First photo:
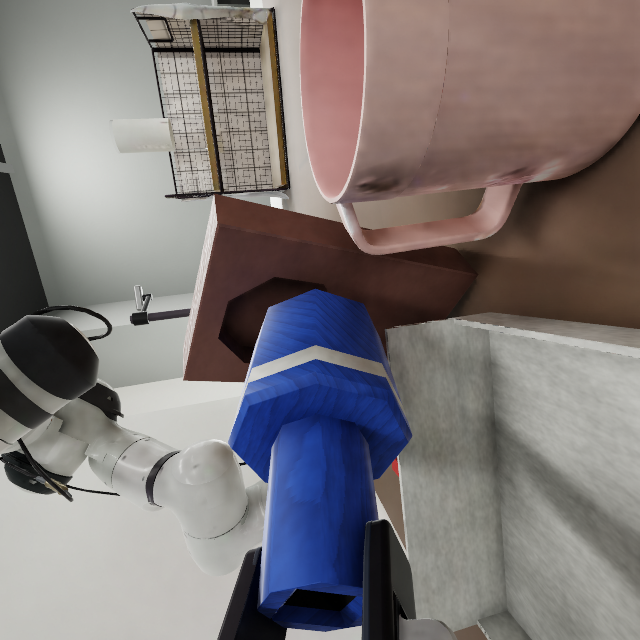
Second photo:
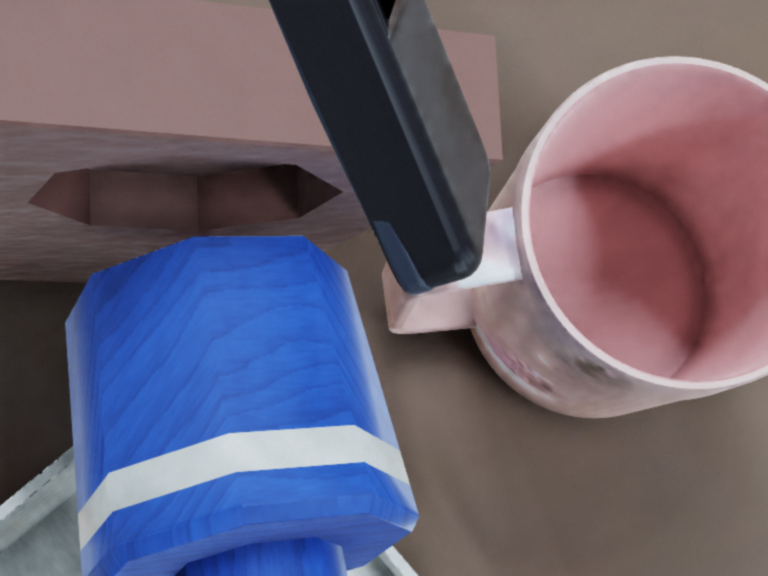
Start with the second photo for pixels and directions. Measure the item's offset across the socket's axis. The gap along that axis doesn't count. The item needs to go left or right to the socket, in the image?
Left
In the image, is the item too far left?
No
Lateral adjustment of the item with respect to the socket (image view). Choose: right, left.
Left
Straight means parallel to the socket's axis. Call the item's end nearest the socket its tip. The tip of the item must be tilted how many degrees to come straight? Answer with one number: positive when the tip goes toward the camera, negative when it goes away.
+13°
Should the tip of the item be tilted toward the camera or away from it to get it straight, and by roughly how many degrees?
Toward the camera, 13°
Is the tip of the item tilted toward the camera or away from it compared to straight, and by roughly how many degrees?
Away from the camera, 13°
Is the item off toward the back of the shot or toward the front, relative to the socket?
Toward the back
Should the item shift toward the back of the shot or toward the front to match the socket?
Toward the front
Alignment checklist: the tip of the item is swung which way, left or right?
left
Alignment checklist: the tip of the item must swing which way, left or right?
right
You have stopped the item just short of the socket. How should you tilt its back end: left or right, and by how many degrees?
Left, 8°
